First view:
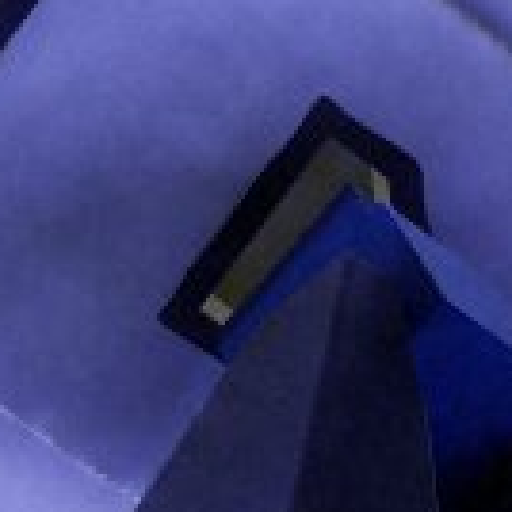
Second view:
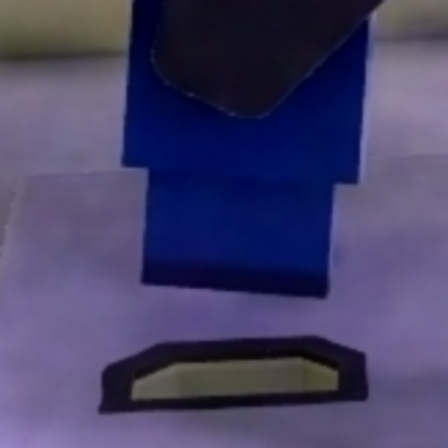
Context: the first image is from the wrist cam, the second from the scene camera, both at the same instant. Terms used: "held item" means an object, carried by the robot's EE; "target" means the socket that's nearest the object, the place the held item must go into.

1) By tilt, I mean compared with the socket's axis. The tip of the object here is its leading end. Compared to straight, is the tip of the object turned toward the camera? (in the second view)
Yes
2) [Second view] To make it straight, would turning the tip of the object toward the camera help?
No
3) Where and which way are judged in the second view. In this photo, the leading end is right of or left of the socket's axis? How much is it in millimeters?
0.7 mm right
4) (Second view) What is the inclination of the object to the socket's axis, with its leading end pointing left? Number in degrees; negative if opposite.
8
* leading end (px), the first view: [316, 284]
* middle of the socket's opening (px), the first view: [310, 256]
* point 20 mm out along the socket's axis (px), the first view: [339, 309]
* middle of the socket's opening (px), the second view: [235, 372]
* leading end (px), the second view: [236, 285]
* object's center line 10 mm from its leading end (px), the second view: [244, 173]
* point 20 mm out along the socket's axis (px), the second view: [219, 162]
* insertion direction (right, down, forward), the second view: [0.07, 0.96, 0.28]
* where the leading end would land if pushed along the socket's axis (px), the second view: [243, 372]
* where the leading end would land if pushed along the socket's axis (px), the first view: [306, 263]
